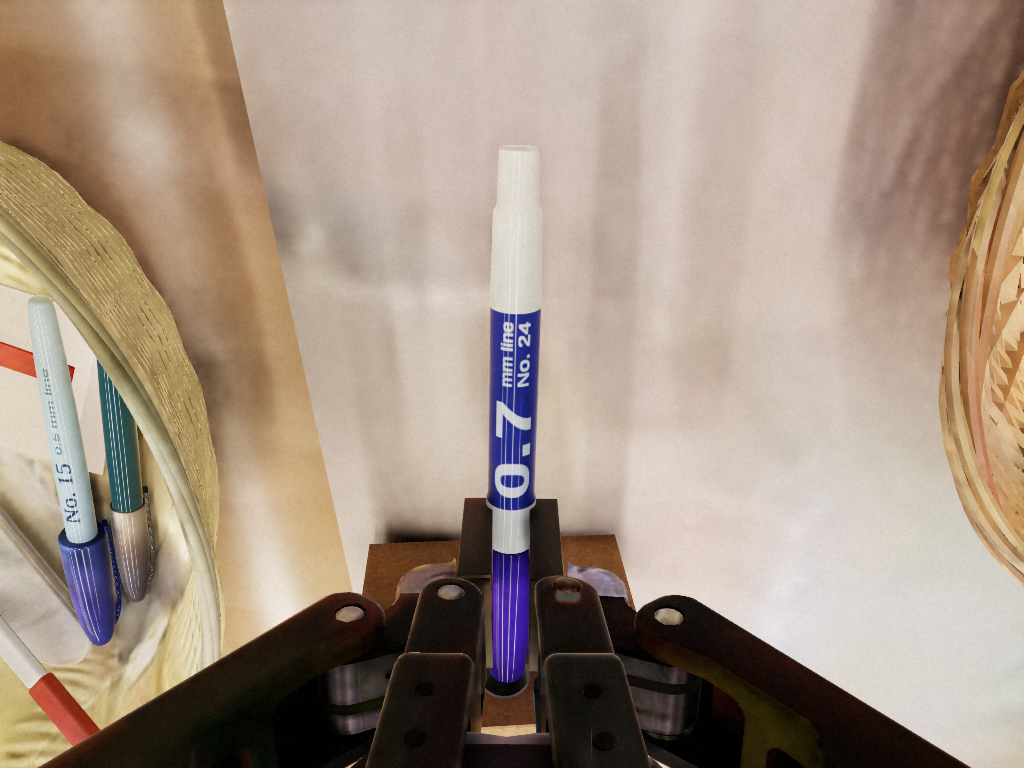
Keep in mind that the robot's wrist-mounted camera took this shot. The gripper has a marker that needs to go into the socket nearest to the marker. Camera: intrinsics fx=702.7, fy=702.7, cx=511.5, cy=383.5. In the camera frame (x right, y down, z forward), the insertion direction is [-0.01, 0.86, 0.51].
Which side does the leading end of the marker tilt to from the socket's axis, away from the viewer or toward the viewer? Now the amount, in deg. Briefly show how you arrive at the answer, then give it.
If it were straight, the marker would be seen about 37° from end-on
It's seen about 43° from end-on
Its back end leans 43 - 37 = 6° away from the viewer, so its leading end points toward the viewer
So: 6° toward
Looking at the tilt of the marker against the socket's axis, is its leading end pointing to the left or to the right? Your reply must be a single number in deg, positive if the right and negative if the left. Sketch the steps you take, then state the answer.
Leading end at [507, 668]
50 mm back along its center line: [510, 517]
If it were straight, that would be at [508, 530]
The difference has a component of 1.9 px to the right
At about 4.16 px/mm, that's 1.9 / 4.16 = 0.5 mm
Its back end leans asin(0.5 / 50) = 1° that way, so its leading end points to the left
So: -1
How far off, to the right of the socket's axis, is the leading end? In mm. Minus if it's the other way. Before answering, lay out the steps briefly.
Leading end at [507, 668], socket at [504, 674]
Gap along the axis ≈ 1.5 mm
Pushed straight in, it lands at [507, 672]
Its miss has a component of 2.9 px to the right
Scale that way ≈ 3.65 px/mm
Offset = 2.9 / 3.65 = 0.8 mm
So: 0.8
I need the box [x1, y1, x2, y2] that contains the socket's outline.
[480, 654, 527, 695]
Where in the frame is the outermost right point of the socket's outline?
[528, 674]
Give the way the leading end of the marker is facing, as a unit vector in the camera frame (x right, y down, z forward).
[-0.02, 0.91, 0.42]
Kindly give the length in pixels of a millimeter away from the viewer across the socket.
3.2
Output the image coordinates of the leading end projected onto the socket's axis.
[504, 671]
